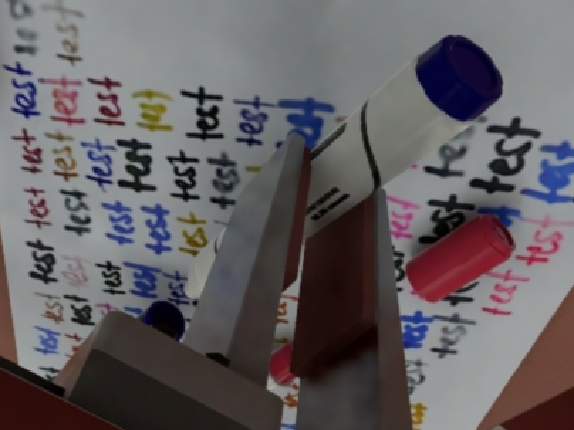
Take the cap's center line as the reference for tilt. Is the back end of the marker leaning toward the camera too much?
Yes
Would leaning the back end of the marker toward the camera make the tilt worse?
Yes
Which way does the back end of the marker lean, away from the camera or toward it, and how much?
Toward the camera, 16 degrees.
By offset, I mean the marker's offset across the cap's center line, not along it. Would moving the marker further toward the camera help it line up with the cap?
No
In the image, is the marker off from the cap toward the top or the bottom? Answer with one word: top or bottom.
top
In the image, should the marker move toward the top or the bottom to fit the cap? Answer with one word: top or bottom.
bottom
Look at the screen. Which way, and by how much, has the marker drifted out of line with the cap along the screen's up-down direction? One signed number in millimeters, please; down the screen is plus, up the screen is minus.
-3.0 mm
